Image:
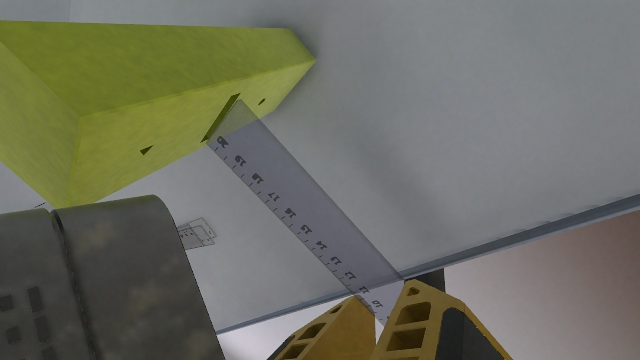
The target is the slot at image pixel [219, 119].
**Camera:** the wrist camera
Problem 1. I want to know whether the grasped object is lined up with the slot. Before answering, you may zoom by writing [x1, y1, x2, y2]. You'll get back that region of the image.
[180, 50, 460, 330]
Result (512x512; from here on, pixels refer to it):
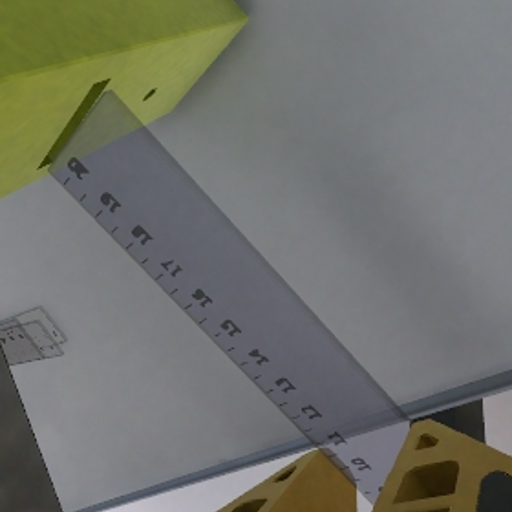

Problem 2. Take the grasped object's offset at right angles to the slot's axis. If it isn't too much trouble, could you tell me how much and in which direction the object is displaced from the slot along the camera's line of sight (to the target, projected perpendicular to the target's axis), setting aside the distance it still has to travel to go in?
12 mm toward the camera

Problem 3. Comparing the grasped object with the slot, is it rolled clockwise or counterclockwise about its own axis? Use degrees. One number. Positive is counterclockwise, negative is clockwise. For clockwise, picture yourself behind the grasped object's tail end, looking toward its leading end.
-1

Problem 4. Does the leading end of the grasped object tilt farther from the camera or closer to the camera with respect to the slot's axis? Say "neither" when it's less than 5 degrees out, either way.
neither
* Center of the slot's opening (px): (71,127)
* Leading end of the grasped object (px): (75,131)
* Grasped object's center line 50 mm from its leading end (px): (234,300)
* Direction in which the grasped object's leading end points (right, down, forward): [-0.66, -0.73, -0.17]
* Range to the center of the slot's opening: 11.8 cm
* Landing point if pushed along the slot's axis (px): (59,114)
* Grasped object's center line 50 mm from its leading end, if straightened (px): (235,300)
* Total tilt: 1 degree
